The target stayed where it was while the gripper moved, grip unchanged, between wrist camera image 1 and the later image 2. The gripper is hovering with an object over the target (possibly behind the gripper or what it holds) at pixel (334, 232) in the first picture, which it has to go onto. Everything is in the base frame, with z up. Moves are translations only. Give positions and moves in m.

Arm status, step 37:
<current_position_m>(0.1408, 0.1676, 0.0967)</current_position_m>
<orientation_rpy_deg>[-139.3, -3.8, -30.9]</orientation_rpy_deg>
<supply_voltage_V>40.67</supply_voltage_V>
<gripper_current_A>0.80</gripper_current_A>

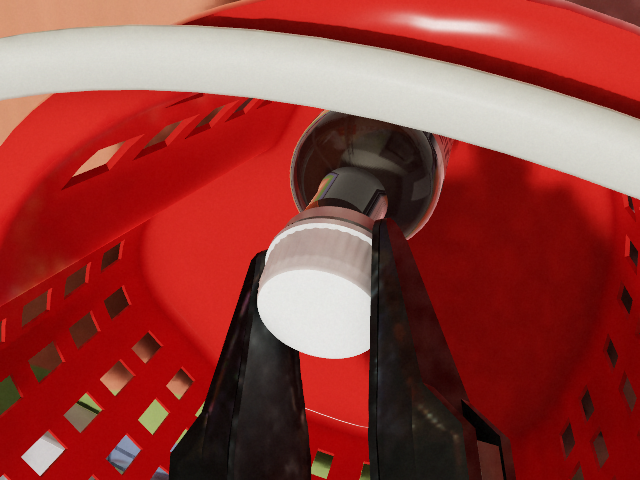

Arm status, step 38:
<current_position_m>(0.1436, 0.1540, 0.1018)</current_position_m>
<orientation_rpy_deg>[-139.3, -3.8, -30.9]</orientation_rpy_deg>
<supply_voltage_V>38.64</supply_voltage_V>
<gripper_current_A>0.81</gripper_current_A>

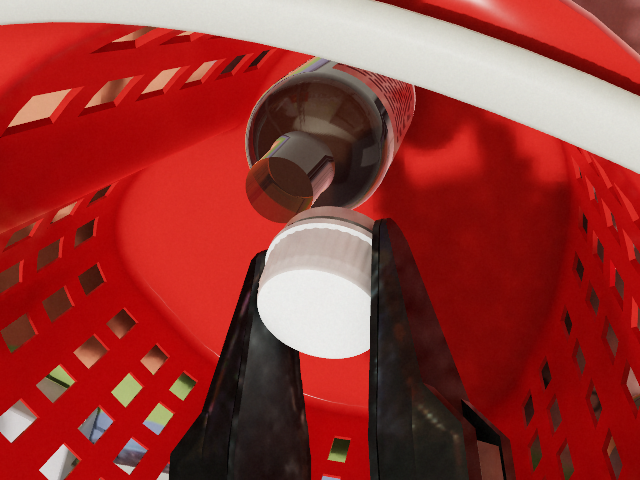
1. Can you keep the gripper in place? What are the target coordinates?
(0.1436, 0.1540, 0.1018)
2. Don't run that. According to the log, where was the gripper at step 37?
(0.1408, 0.1676, 0.0967)
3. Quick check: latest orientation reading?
[-139.3, -3.8, -30.9]
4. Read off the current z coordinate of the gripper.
0.1018
